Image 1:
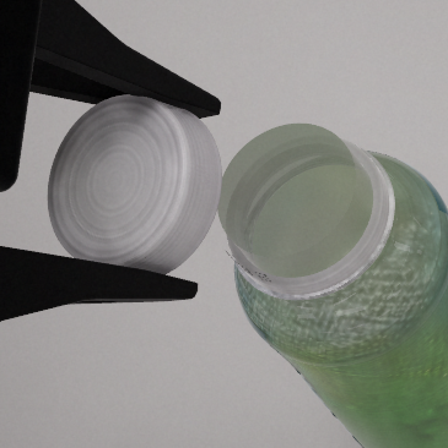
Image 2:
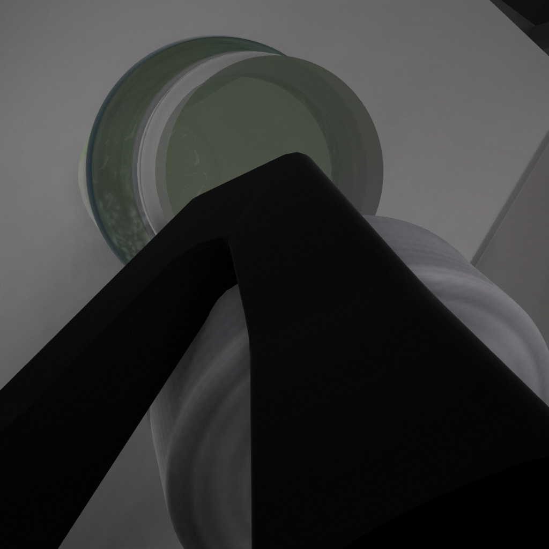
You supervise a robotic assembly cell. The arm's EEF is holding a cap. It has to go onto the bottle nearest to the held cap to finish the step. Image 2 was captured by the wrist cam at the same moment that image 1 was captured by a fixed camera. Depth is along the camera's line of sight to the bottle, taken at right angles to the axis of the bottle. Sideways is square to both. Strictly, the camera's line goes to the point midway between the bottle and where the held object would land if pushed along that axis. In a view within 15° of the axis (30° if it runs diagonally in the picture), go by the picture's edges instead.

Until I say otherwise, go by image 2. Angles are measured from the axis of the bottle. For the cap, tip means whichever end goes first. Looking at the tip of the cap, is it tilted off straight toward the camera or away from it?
Toward

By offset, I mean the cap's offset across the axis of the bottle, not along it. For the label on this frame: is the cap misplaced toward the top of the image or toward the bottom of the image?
Bottom

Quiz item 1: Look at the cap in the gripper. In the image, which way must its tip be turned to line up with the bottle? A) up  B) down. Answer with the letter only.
B

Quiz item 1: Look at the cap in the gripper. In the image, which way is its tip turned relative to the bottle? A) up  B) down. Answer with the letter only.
A
